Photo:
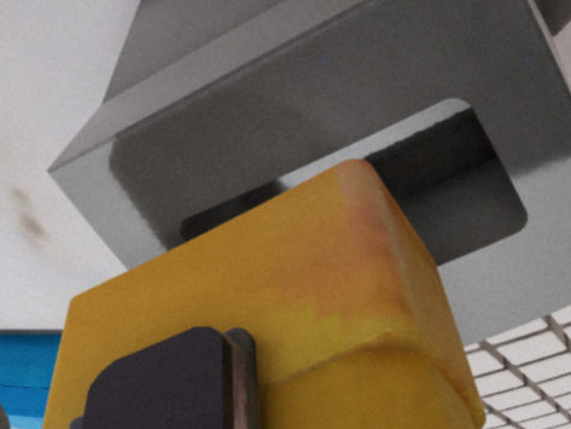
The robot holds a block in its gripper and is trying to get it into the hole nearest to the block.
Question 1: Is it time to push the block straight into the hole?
Not yet. Tilt the block's tail end 12° left, pivoting on its leading end. Shift the block 16.8 mm right and 5.0 mm closer to the camera. Then push it straight in.

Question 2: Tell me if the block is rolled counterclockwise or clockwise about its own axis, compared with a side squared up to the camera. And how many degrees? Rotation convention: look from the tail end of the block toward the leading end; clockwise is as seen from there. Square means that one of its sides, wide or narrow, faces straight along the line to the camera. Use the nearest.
counterclockwise, 32°
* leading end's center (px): [248, 292]
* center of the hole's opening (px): [349, 229]
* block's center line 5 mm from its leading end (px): [249, 311]
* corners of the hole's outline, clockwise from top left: [171, 224], [463, 90], [534, 225], [260, 330]
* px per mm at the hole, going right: 5.0
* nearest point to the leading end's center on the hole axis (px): [343, 290]
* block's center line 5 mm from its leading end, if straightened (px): [243, 310]
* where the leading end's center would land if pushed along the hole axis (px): [264, 233]
